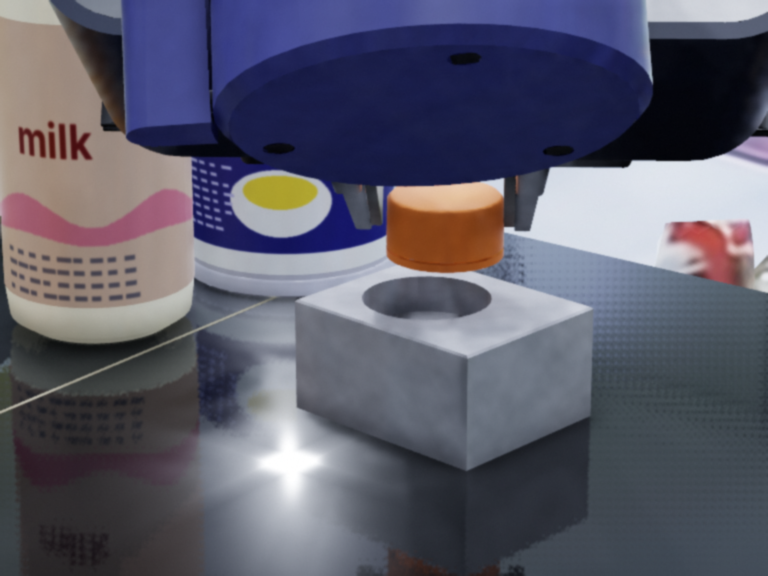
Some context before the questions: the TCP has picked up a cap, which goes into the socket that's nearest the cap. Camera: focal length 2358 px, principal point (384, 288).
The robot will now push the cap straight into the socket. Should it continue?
Not yet. Shift the cap 4.9 mm to the left. Then push it straight in.
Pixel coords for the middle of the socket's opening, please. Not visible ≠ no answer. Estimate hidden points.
(426, 297)
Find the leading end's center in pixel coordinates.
(444, 255)
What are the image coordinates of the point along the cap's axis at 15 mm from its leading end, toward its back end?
(445, 203)
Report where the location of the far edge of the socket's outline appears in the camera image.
(427, 276)
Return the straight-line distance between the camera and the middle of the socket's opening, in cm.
65.6 cm
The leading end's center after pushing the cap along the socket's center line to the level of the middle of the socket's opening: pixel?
(444, 298)
